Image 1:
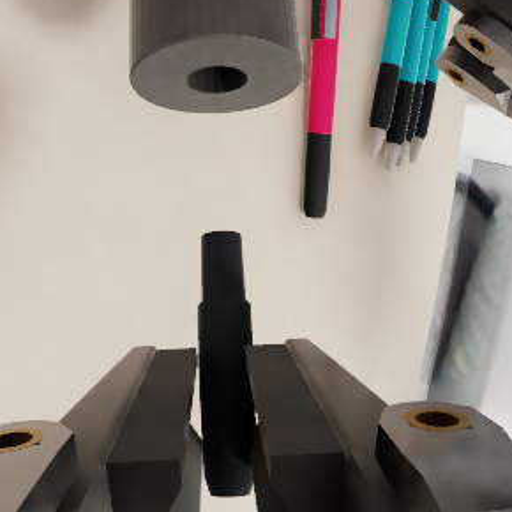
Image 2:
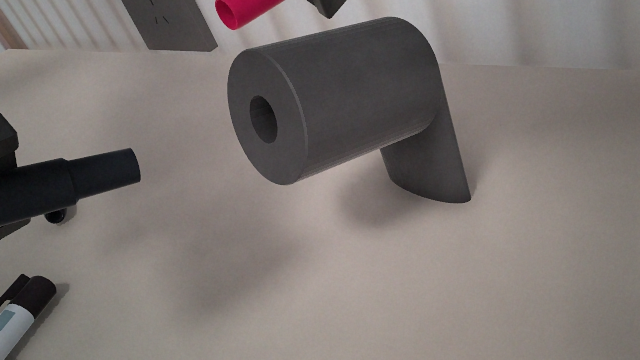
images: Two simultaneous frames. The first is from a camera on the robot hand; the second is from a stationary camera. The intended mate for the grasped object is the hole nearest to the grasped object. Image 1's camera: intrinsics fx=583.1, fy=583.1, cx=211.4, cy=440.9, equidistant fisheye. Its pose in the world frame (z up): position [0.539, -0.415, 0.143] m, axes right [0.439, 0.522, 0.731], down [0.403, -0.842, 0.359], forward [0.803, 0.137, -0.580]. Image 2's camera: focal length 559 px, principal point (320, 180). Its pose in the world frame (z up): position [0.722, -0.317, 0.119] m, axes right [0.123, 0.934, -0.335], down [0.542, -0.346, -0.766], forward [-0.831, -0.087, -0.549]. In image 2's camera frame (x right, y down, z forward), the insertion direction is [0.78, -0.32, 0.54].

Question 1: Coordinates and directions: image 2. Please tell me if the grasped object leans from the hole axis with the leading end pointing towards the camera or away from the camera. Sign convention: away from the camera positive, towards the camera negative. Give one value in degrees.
-3
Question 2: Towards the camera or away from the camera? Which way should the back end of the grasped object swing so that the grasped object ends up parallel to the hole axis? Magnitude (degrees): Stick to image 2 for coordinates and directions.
Towards, 3 degrees
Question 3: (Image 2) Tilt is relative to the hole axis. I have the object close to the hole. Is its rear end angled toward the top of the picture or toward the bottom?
Top
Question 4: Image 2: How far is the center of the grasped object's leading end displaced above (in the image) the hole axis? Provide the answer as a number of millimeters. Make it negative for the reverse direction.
-0.9
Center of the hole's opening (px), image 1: (216, 80)
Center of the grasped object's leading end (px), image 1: (221, 236)
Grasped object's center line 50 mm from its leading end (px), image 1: (230, 491)
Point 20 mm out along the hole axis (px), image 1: (221, 166)
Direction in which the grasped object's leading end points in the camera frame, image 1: [-0.04, -1.00, -0.05]
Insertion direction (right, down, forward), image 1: [-0.04, -0.99, -0.13]
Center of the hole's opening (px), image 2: (263, 119)
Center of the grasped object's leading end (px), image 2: (134, 165)
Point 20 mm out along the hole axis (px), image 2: (192, 142)
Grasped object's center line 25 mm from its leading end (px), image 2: (10, 195)
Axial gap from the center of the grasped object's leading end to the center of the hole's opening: 34.6 mm
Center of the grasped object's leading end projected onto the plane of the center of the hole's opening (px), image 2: (263, 123)
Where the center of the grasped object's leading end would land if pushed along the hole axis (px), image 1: (213, 81)
